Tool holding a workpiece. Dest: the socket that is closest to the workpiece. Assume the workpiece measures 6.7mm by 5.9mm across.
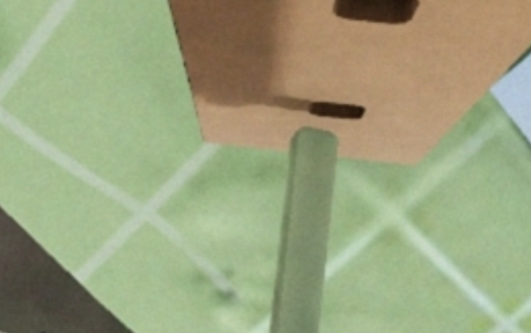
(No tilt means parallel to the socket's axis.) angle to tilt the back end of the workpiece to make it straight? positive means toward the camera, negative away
-11°
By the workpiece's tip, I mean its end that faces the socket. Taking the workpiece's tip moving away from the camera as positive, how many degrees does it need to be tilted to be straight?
-11°
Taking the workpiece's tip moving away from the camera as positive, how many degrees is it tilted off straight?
11°
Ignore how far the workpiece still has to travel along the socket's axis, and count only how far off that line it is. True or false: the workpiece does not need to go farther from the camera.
False
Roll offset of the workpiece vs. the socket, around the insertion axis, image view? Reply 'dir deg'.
cw 12
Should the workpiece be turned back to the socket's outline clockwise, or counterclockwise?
counterclockwise
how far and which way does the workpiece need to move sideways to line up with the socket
2.9 mm right
